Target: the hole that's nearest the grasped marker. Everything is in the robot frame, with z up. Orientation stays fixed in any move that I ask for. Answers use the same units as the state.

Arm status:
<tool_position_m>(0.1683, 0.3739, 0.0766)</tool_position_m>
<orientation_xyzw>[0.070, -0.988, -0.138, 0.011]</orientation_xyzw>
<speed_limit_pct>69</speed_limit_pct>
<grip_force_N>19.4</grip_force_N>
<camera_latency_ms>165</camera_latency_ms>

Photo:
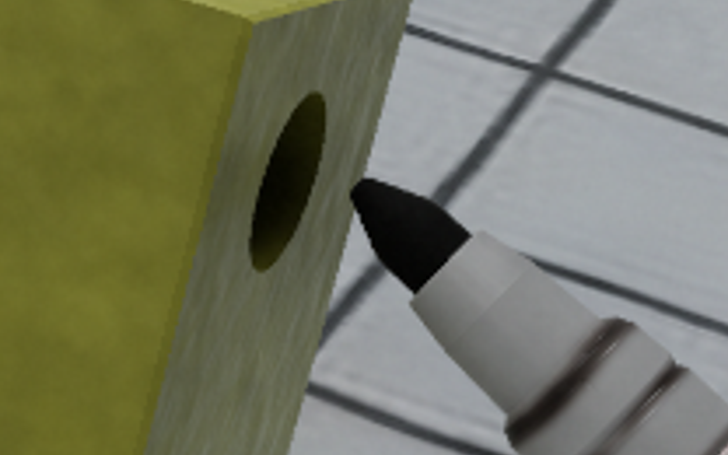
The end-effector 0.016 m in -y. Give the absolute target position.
(0.1683, 0.3579, 0.0766)
